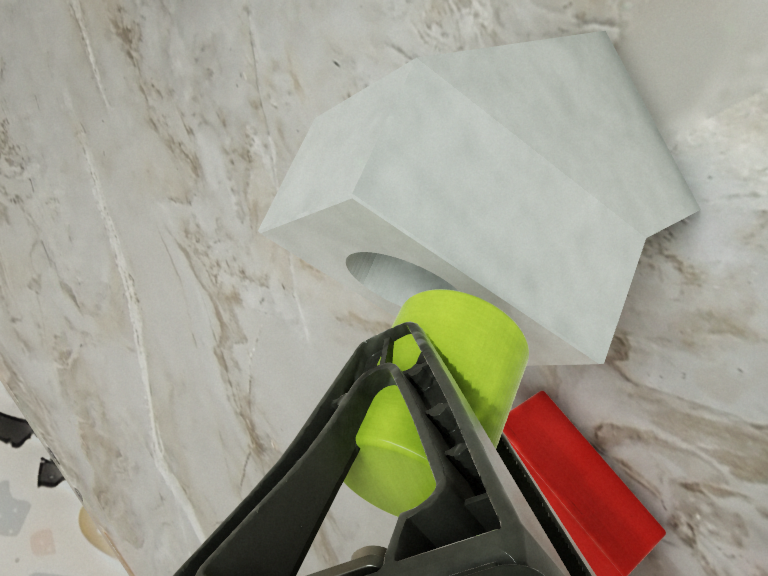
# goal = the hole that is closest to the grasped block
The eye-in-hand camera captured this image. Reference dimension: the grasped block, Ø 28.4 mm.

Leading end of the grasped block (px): x=464, y=333
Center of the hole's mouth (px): x=407, y=286
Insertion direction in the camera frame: [0.38, -0.87, 0.32]
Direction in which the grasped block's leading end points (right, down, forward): [0.38, -0.72, 0.58]
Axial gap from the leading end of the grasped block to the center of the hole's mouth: 12.3 mm
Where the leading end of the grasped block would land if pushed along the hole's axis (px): x=484, y=282
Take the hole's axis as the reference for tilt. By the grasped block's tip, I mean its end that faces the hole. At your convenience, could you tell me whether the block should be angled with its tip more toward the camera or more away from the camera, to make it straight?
Toward
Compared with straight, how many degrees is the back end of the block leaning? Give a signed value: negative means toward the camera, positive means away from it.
-17°
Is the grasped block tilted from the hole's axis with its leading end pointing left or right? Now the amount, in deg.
2 degrees right
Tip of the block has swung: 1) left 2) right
2
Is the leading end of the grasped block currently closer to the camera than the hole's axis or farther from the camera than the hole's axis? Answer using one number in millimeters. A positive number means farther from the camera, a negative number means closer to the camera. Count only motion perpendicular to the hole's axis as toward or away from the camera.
-21.7
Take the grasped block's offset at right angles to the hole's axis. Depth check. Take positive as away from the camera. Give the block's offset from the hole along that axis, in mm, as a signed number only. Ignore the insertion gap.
-21.7
